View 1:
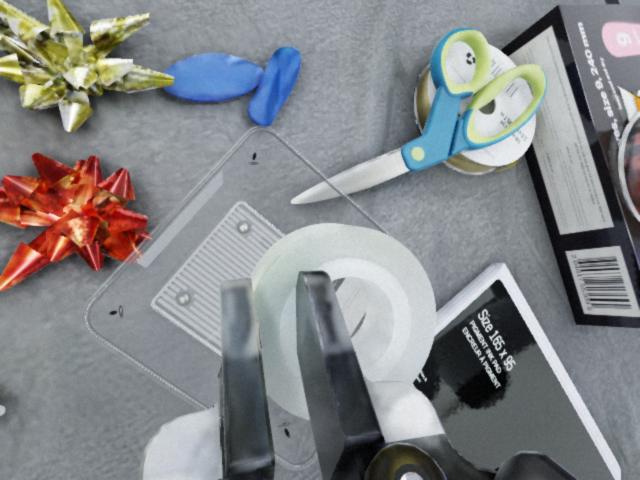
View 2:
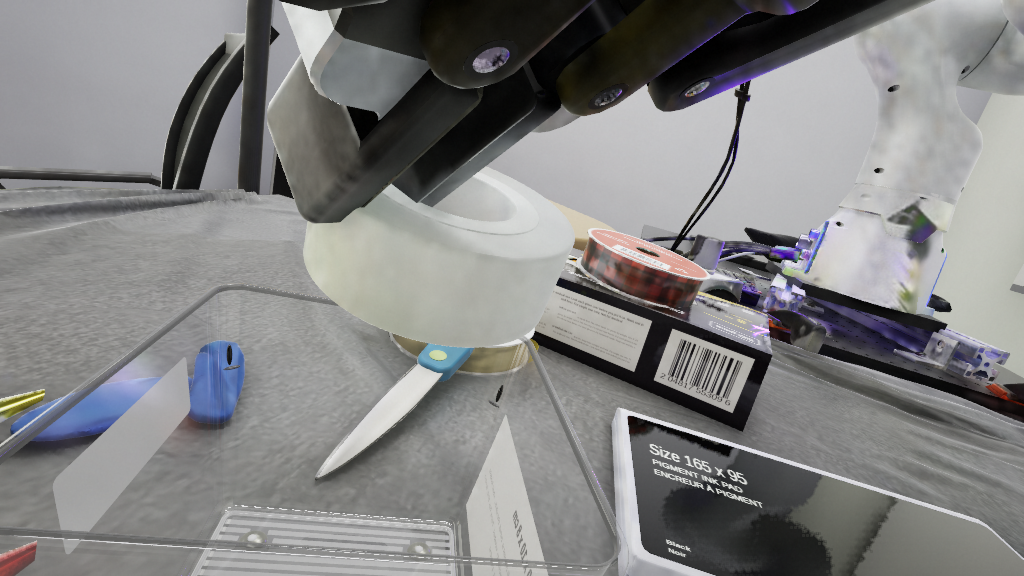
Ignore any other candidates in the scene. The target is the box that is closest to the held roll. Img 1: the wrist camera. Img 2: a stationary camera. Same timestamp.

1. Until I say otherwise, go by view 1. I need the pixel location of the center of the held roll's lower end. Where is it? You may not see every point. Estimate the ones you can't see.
[327, 307]
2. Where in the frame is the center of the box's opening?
[282, 290]
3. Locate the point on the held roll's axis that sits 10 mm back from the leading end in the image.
[337, 316]
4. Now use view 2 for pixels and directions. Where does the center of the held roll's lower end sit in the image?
[430, 271]
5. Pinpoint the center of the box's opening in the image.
[367, 381]
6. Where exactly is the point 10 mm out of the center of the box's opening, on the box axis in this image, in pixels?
[374, 342]
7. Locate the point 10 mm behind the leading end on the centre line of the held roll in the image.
[442, 231]
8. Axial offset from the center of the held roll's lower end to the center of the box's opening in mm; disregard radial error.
29 mm
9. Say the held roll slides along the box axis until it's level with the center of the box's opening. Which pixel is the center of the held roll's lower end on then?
[406, 385]
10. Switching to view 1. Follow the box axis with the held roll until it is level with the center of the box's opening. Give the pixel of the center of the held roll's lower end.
[300, 303]
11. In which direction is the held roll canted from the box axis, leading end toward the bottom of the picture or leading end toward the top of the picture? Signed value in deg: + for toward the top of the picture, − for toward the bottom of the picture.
13
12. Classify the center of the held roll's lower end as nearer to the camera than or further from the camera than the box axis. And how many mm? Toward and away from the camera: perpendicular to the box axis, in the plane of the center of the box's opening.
8 mm further
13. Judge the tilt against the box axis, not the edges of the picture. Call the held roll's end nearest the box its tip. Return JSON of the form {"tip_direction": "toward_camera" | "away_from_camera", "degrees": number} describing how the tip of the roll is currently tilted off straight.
{"tip_direction": "away_from_camera", "degrees": 4}
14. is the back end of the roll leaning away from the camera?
no
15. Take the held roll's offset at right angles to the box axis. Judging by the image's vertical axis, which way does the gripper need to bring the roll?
Up
